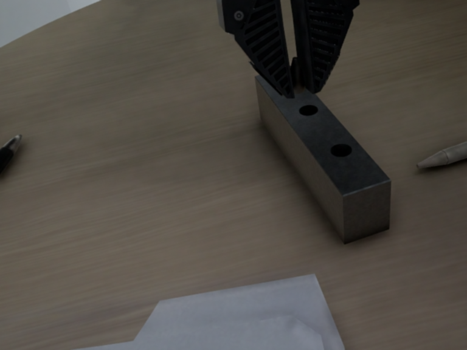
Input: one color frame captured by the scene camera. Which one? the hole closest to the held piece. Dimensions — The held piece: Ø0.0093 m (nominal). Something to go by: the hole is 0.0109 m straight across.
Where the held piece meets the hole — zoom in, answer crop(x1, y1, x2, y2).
crop(250, 40, 350, 140)
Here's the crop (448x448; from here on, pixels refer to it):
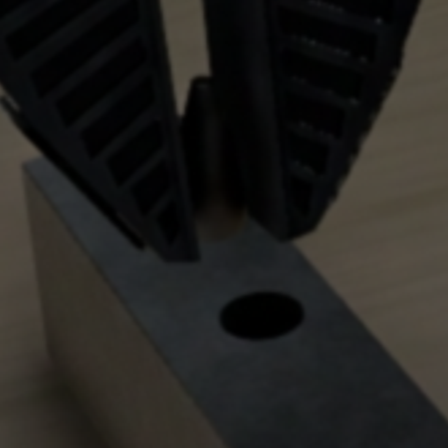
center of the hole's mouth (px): (261, 315)
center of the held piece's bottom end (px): (209, 219)
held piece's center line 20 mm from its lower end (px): (201, 80)
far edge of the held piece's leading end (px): (207, 197)
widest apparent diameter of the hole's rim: 86 px
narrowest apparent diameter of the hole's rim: 48 px
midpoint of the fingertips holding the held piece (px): (211, 214)
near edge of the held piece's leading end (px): (210, 242)
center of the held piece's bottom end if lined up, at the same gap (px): (253, 211)
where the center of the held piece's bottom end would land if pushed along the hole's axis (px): (218, 324)
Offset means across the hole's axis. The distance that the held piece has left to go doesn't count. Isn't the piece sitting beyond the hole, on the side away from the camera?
No
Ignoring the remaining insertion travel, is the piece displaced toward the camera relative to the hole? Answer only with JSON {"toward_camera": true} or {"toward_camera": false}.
{"toward_camera": true}
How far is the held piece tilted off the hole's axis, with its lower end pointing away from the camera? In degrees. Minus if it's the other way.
5
